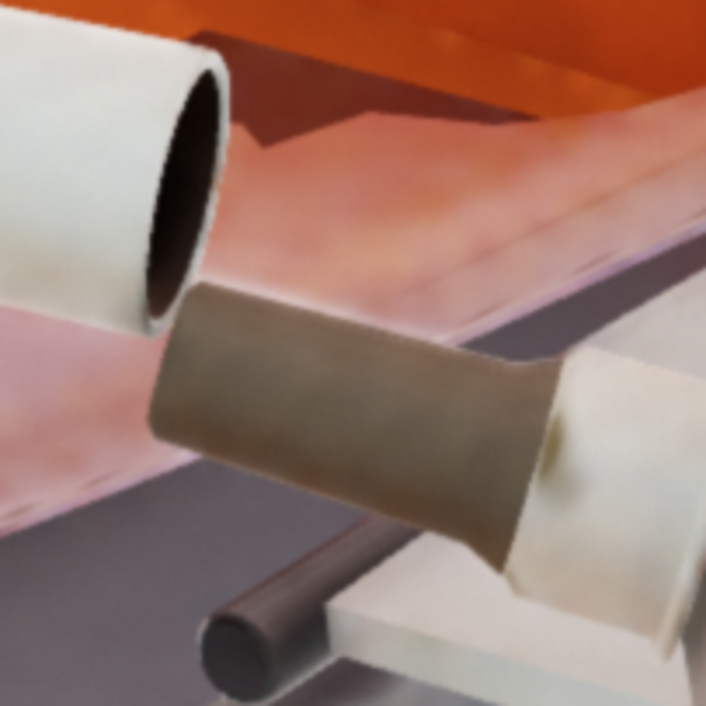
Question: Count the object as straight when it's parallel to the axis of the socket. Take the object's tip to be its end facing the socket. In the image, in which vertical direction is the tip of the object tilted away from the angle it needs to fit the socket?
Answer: Up

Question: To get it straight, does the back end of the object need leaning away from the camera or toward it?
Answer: Toward the camera

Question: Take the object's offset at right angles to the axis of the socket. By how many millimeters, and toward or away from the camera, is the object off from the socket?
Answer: 2.4 mm toward the camera.

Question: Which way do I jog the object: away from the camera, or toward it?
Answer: away

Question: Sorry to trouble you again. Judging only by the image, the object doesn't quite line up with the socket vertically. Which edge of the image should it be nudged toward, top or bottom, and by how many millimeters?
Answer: Top, 8.1 mm
